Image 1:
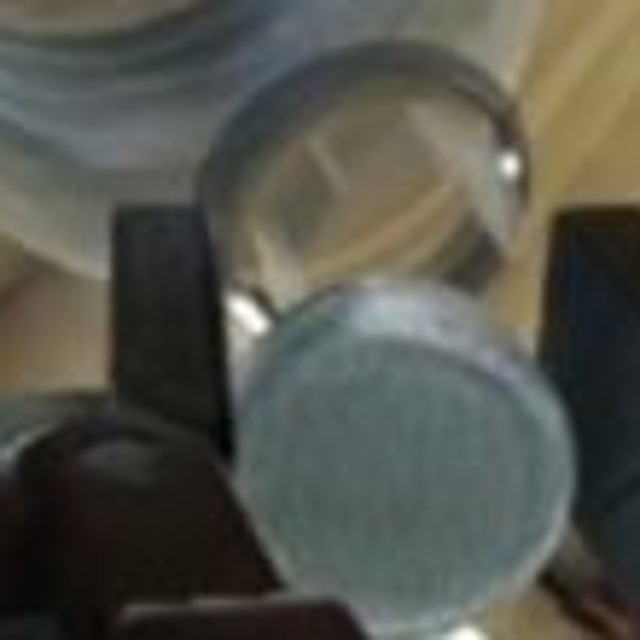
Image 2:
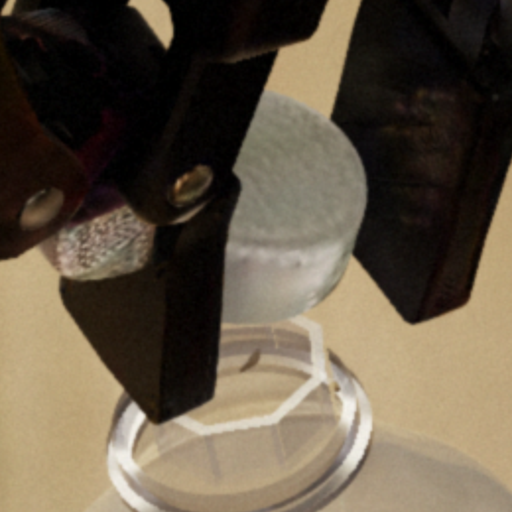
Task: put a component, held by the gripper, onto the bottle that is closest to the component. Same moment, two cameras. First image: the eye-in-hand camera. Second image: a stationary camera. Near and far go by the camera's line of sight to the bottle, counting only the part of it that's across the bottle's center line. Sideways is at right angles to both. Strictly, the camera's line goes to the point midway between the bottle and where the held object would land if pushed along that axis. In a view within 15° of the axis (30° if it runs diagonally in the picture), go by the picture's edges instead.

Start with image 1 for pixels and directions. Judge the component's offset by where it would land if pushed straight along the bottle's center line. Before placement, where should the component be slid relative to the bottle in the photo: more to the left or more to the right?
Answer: It should be slid more to the right.
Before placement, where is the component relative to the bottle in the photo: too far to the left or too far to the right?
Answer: It's too far to the left.
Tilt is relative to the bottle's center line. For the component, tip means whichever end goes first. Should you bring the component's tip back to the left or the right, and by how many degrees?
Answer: The left, 2°
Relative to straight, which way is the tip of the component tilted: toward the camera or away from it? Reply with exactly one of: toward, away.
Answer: away
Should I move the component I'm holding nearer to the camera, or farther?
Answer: I should move it nearer.
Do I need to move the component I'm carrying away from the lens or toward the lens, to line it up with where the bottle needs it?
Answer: I need to move it toward the lens.
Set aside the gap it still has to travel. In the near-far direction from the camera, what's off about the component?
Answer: It's too far from the camera.
